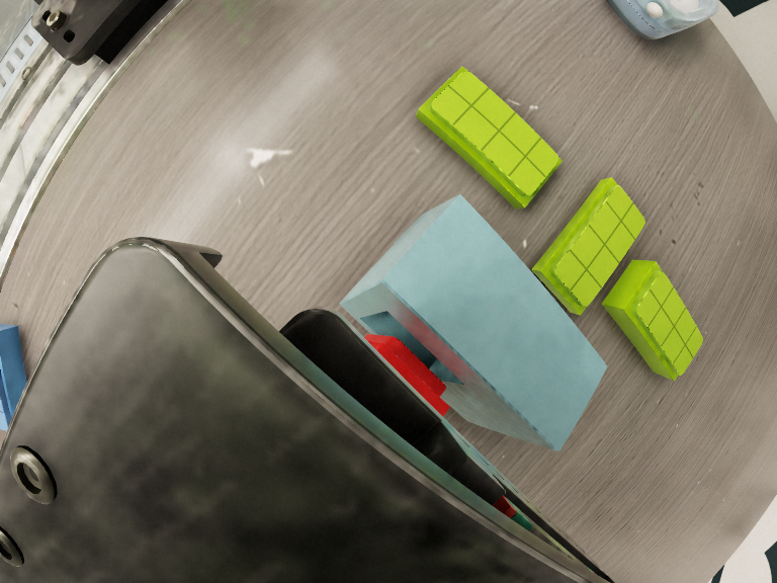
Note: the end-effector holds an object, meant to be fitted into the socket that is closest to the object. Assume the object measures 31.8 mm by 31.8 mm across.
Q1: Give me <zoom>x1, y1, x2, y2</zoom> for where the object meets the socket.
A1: <zoom>310, 240, 530, 460</zoom>
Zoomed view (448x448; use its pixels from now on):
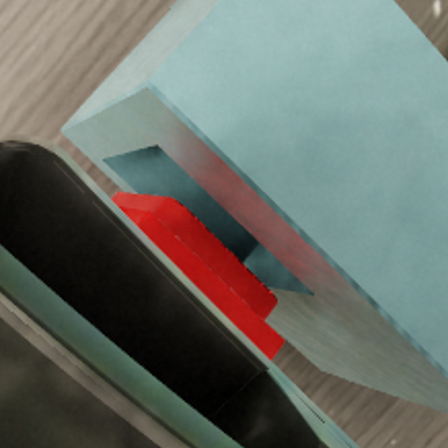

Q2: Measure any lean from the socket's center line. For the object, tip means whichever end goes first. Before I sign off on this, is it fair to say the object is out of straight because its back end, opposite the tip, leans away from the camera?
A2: No

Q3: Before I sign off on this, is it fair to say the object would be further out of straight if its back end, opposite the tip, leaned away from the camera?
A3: No
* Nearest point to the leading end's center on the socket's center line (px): (188, 235)
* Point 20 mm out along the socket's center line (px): (122, 314)
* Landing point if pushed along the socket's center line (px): (206, 231)

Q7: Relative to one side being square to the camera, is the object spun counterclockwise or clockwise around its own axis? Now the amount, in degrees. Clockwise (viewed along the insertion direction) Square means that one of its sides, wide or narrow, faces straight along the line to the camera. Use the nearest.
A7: Clockwise, 24°

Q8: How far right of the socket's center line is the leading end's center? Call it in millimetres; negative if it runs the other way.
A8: 1.8

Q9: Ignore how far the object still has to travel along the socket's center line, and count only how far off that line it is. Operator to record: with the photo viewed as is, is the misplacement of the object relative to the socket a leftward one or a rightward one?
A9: Rightward
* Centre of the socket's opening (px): (199, 222)

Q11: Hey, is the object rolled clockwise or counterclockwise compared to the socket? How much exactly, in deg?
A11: Clockwise, 7°
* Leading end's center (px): (195, 244)
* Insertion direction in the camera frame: [0.63, -0.71, 0.30]
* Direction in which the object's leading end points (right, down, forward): [0.62, -0.71, 0.33]
